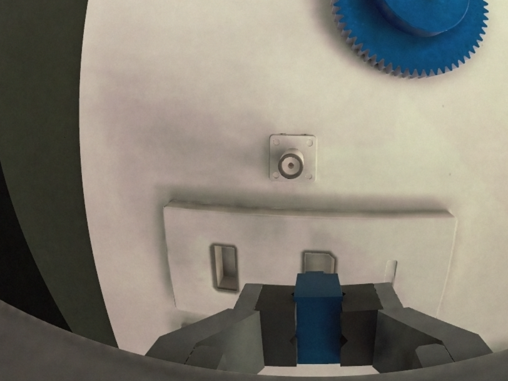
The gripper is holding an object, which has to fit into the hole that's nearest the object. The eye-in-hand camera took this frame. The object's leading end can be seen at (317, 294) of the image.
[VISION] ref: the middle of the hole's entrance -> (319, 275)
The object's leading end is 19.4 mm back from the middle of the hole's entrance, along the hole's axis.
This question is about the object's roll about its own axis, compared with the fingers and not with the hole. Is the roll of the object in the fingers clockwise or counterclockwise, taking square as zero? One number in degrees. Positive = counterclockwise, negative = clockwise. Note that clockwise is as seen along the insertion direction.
1

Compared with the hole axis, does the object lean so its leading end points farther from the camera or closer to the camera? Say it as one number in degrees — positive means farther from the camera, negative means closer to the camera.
10

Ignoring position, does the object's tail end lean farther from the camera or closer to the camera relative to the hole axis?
Closer

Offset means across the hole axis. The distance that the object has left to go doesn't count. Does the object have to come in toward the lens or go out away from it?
out

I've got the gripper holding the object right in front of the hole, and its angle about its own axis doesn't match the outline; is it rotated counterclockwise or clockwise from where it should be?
It's rotated 3° counterclockwise from where it should be.
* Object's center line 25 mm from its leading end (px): (319, 331)
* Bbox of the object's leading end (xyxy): [305, 270, 330, 315]
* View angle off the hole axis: 31 degrees
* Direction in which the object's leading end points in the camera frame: [0.01, 0.07, 1.00]
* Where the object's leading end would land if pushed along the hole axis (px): (317, 266)
